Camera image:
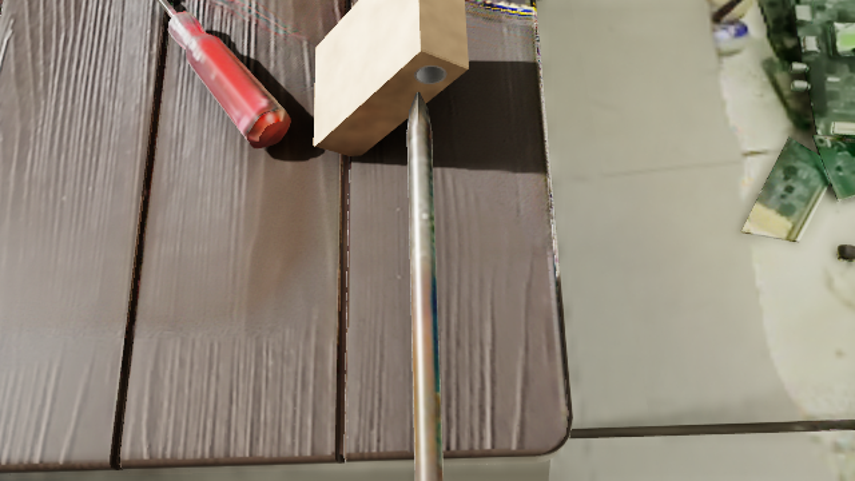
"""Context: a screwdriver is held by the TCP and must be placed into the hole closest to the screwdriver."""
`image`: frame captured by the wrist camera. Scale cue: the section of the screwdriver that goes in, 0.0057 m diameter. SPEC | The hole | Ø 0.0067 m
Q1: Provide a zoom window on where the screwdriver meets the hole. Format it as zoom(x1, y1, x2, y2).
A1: zoom(350, 60, 510, 220)
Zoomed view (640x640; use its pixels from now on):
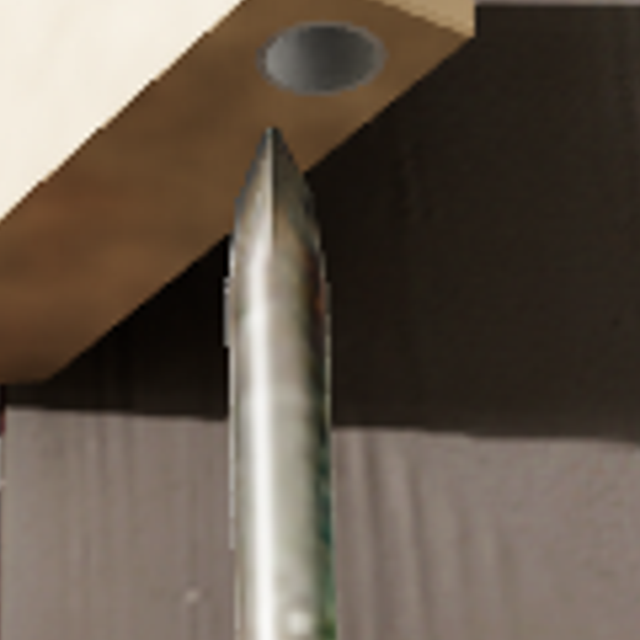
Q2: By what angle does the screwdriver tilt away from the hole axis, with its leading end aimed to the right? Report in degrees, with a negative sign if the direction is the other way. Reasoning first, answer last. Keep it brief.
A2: Leading end at [272, 129]
30 mm back along its center line: [287, 614]
If it were straight, that would be at [287, 596]
The difference has a component of 1.5 px to the left
At about 18.13 px/mm, that's 1.5 / 18.13 = 0.1 mm
Its back end leans asin(0.1 / 30) = 0° that way
So: 0
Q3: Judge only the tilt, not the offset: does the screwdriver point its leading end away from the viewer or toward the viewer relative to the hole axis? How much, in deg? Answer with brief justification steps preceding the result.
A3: If it were straight, the screwdriver would be seen about 57° from end-on
It's seen about 62° from end-on
Its back end leans 62 - 57 = 5° away from the viewer, so its leading end points toward the viewer
So: toward, 5 degrees
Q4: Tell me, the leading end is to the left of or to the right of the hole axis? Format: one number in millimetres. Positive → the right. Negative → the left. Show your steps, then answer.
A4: Leading end at [272, 129], hole at [321, 59]
Gap along the axis ≈ 5.9 mm
Pushed straight in, it lands at [269, 44]
Its miss has a component of 51.3 px to the left
Scale that way ≈ 16.85 px/mm
Offset = 51.3 / 16.85 = 3.0 mm
So: -3.0
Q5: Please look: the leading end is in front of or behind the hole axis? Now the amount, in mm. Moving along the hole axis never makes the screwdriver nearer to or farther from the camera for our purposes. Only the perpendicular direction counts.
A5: in front, 1.7 mm
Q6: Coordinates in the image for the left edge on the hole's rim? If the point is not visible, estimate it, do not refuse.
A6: [264, 61]
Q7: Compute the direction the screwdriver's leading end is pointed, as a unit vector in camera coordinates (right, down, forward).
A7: [-0.03, -0.95, 0.30]
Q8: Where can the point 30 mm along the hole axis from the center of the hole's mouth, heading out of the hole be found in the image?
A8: [339, 511]
